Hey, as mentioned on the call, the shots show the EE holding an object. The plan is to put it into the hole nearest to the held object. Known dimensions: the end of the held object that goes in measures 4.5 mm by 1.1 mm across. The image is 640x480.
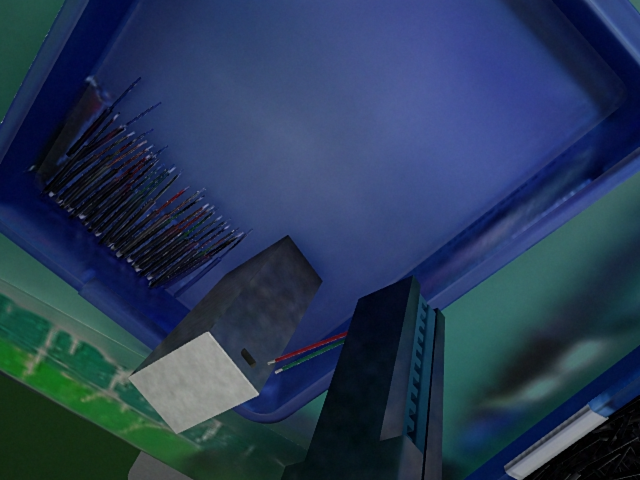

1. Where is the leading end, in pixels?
(271, 367)

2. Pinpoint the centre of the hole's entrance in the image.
(248, 358)

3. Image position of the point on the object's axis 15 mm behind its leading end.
(309, 352)

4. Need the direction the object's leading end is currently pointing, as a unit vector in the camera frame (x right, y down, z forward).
[-0.75, 0.42, 0.50]

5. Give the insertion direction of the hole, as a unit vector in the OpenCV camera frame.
[-0.77, 0.47, 0.43]

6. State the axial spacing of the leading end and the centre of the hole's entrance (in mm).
8

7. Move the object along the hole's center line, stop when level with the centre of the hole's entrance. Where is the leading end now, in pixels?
(252, 377)

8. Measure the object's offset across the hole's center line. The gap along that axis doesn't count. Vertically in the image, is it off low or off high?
Low

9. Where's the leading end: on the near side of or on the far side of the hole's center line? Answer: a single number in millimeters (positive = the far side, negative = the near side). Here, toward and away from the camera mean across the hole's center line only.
-2

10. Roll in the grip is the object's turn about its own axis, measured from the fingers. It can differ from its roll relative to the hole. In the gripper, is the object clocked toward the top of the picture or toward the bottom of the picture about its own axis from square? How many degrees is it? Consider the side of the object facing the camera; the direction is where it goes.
5° up

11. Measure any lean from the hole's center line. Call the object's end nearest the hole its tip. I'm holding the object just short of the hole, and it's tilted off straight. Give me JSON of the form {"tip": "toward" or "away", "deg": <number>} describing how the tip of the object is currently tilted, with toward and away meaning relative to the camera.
{"tip": "away", "deg": 4}

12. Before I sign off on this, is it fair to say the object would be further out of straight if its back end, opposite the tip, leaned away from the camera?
No

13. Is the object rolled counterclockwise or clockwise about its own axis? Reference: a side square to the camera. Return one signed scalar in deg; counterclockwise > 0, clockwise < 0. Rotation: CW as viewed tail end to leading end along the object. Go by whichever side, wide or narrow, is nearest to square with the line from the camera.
28

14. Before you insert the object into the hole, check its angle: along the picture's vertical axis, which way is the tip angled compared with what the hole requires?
Up

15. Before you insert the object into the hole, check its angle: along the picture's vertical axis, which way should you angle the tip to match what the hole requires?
Down
